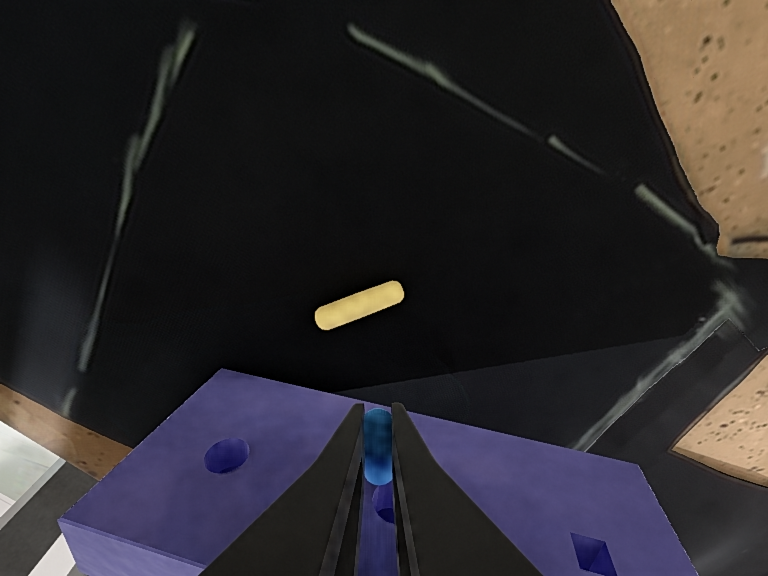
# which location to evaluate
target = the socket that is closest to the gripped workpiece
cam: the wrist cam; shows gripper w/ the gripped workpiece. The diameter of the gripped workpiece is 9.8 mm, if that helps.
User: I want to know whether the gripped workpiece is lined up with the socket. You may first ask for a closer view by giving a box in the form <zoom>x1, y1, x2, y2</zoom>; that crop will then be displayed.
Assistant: <zoom>300, 360, 490, 550</zoom>
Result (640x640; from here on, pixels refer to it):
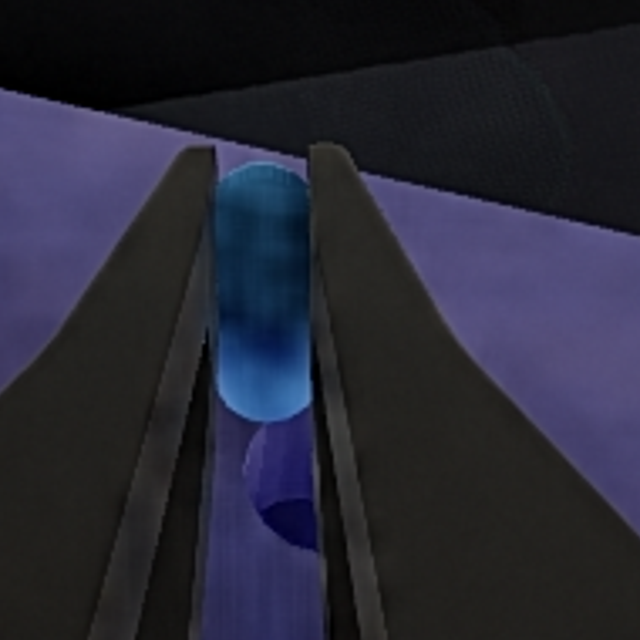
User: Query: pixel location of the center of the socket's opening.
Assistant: (320, 474)
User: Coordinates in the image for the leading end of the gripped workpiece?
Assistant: (269, 385)
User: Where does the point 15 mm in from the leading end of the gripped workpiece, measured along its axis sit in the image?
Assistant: (263, 273)
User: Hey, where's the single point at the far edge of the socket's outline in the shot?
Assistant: (329, 404)
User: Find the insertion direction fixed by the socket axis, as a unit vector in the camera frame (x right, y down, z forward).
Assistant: [-0.10, 0.91, 0.40]
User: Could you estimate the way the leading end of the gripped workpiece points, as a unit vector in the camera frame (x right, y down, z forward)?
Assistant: [0.03, 0.91, 0.42]
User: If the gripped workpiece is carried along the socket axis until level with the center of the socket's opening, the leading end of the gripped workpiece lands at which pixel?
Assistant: (258, 461)
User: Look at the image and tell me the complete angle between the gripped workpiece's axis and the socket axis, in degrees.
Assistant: 7 degrees
